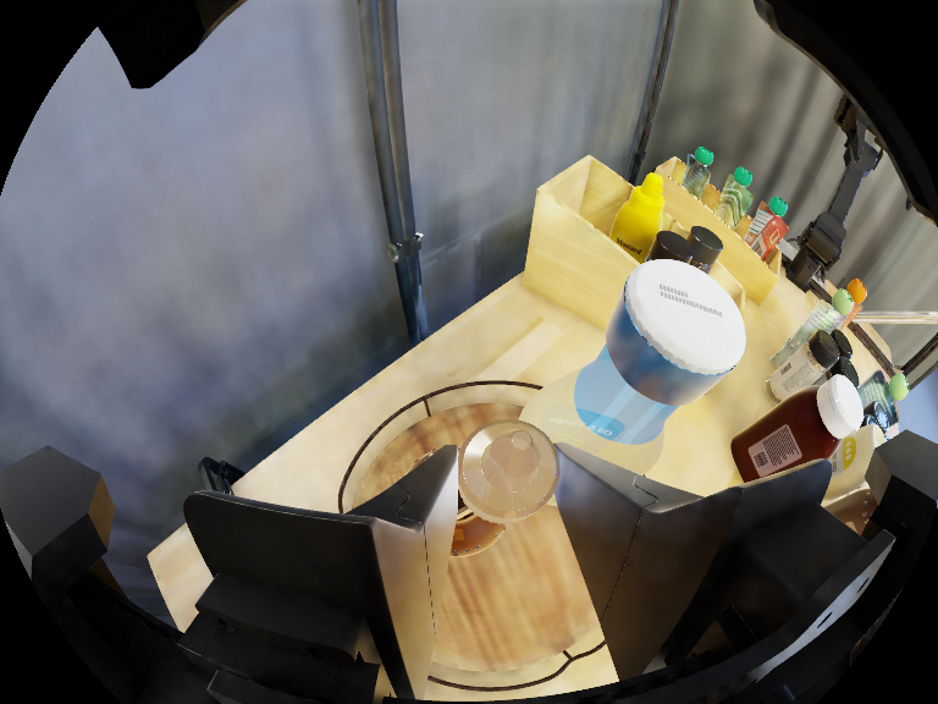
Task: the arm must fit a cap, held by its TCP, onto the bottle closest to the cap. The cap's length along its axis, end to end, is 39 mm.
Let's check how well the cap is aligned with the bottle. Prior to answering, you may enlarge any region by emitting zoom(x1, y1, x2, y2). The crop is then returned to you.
zoom(360, 330, 630, 600)
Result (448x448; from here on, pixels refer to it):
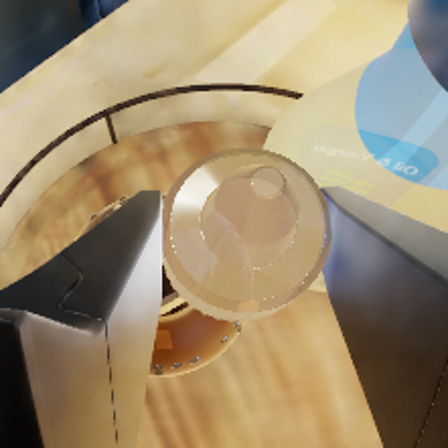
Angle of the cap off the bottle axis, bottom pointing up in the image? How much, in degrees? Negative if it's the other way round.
0
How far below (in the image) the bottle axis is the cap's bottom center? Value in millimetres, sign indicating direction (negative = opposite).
0.6
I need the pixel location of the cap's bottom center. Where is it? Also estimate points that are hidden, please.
[238, 246]
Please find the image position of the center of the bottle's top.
[150, 248]
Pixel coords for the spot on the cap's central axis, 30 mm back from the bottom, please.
[259, 201]
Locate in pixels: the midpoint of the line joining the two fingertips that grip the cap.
[228, 216]
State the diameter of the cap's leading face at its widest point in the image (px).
154 px
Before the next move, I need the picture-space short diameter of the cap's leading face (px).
146 px
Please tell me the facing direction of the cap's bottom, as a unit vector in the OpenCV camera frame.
[-0.01, 0.56, 0.83]
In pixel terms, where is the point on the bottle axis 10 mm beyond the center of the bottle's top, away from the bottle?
[148, 236]
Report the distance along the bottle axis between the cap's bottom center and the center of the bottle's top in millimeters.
Can't tell exactly when looking along the axis: probably 2 to 15 mm. A side view would settle it.
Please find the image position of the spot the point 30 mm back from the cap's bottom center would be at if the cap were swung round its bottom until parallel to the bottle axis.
[258, 200]
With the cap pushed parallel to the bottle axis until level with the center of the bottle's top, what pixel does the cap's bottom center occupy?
[236, 250]
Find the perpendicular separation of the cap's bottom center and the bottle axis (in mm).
17.3 mm
